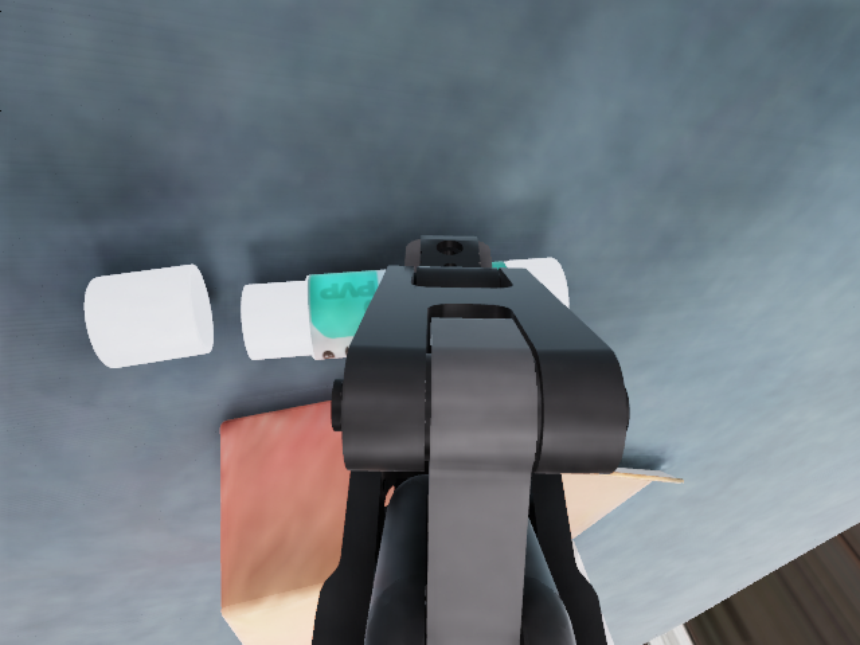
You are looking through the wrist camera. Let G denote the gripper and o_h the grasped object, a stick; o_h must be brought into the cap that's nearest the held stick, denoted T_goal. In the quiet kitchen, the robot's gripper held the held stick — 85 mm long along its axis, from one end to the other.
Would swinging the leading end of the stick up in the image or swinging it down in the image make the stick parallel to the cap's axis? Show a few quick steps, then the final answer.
Leading end at (249, 322)
20 mm back along its center line: (325, 316)
If it were straight, that would be at (324, 310)
The difference has a component of 5.5 px down in the image
At about 3.66 px/mm, that's 5.5 / 3.66 = 1.5 mm
Its rear end leans asin(1.5 / 20) = 4° that way, so its leading end points up in the image
Answer: down
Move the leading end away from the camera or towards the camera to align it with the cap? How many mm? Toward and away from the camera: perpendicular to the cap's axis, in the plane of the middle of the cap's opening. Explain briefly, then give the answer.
Leading end at (249, 322), cap at (201, 308)
Gap along the axis ≈ 11.1 mm
Pushed straight in, it lands at (206, 329)
Its miss has a component of 1.1 px away from the camera
Scale that way ≈ 0.81 px/mm
Offset = 1.1 / 0.81 = 1.4 mm
Answer: 1.4 mm towards
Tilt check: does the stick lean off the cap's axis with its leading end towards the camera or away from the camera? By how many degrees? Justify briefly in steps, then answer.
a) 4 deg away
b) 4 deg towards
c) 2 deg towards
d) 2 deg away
If it were straight, the stick would be seen about 83° from end-on
It's seen about 79° from end-on
Its rear end leans 83 - 79 = 4° towards the camera, so its leading end points away from the camera
Answer: a
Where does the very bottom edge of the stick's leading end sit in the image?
(253, 359)
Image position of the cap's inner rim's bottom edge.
(208, 347)
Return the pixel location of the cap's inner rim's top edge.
(195, 269)
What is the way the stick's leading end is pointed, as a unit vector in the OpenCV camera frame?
[-0.99, 0.08, -0.11]
